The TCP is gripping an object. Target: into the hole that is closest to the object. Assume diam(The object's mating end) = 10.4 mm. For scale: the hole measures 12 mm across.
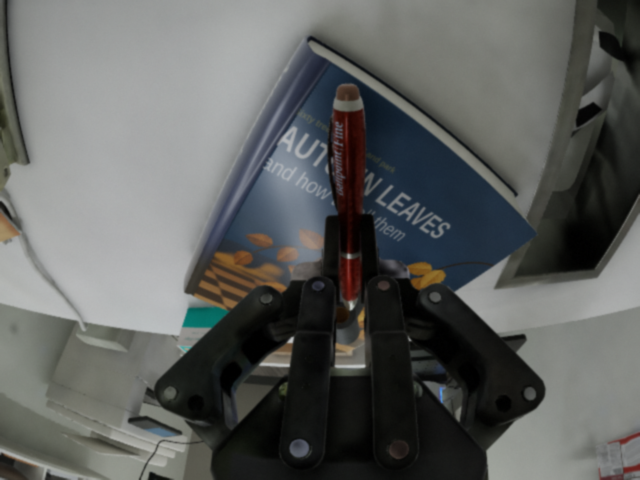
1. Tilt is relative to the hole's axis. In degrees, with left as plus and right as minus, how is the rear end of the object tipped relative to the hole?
-8°
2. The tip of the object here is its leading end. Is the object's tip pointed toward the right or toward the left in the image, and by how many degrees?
Toward the left, 8°
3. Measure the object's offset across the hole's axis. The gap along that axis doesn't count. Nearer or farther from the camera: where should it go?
farther
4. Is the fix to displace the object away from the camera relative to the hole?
Yes
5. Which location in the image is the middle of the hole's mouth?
[339, 315]
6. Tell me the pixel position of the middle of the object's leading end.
[349, 308]
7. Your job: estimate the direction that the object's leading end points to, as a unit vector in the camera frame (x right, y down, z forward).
[0.07, 0.71, 0.70]
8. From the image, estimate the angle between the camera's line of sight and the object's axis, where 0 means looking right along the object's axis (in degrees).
33°
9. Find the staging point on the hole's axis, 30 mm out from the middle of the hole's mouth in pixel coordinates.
[331, 289]
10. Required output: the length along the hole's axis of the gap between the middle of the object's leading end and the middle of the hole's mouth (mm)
11.1 mm
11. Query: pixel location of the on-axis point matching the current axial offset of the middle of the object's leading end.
[337, 306]
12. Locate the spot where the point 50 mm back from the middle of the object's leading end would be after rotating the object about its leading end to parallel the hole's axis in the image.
[336, 257]
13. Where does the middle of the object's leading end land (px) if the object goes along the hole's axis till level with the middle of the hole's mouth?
[352, 316]
